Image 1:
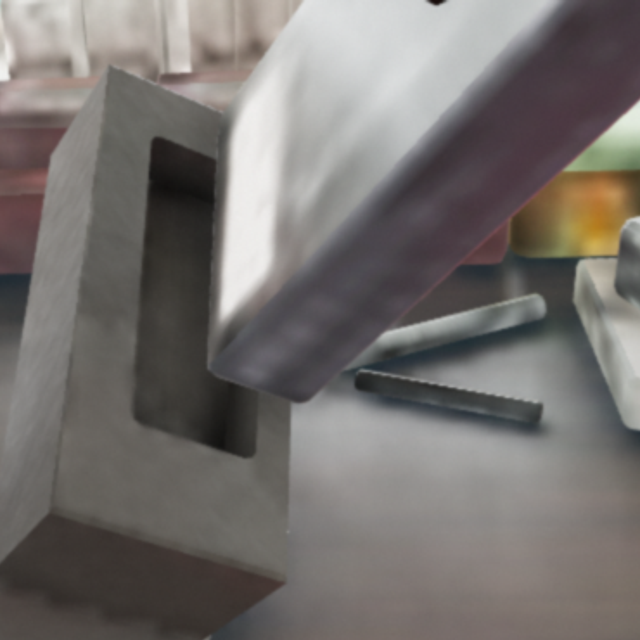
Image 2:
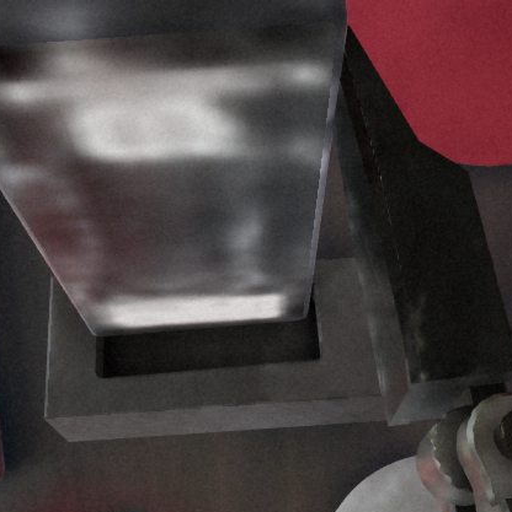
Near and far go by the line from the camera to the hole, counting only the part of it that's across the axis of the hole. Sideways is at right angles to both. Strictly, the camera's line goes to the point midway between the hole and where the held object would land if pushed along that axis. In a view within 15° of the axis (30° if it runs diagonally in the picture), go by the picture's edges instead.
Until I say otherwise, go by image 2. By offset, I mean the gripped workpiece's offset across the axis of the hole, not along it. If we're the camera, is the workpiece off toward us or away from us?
away from us
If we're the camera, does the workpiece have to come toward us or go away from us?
toward us
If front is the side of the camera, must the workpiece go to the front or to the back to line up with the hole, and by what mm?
To the front, 4.6 mm.
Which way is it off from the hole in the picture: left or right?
Left
